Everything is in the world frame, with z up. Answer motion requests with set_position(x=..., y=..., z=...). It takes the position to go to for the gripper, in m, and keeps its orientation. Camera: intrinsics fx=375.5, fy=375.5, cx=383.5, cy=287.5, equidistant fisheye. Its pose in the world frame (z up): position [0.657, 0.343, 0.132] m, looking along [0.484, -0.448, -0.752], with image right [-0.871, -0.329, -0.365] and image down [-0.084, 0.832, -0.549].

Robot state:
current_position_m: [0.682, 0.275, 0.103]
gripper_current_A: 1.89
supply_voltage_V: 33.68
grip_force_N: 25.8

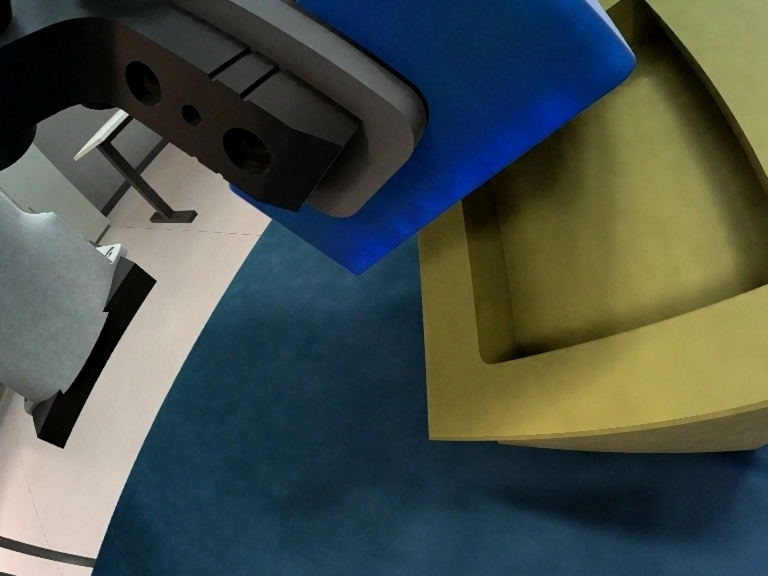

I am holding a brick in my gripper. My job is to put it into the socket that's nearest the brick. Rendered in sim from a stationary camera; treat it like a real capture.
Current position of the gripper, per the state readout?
[0.682, 0.275, 0.103]
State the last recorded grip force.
25.8 N
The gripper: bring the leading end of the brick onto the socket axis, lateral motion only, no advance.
set_position(x=0.672, y=0.287, z=0.104)
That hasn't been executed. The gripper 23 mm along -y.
set_position(x=0.682, y=0.252, z=0.103)
